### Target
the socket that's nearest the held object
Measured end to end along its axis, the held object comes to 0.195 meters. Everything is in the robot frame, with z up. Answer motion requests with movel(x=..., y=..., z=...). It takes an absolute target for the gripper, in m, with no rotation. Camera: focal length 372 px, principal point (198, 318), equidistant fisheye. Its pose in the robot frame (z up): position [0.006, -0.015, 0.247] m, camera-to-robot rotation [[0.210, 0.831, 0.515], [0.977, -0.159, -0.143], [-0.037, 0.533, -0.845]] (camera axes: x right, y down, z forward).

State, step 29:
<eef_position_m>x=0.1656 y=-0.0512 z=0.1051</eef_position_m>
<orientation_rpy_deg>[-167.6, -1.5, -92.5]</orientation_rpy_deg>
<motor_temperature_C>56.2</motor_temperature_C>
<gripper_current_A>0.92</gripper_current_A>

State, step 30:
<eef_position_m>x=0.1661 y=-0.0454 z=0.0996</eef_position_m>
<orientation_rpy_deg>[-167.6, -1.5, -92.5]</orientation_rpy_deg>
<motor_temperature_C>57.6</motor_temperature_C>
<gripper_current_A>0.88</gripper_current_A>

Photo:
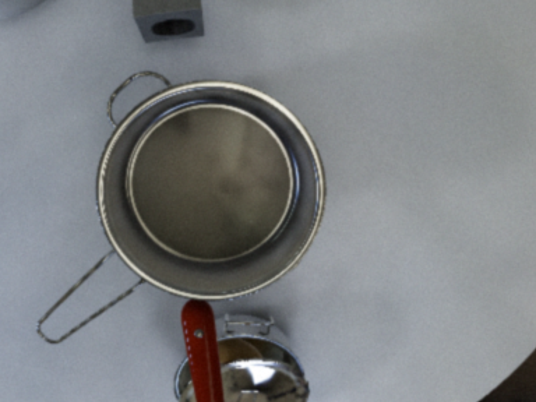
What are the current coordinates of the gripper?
x=0.1661 y=-0.0454 z=0.0996
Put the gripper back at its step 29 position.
movel(x=0.1656, y=-0.0512, z=0.1051)
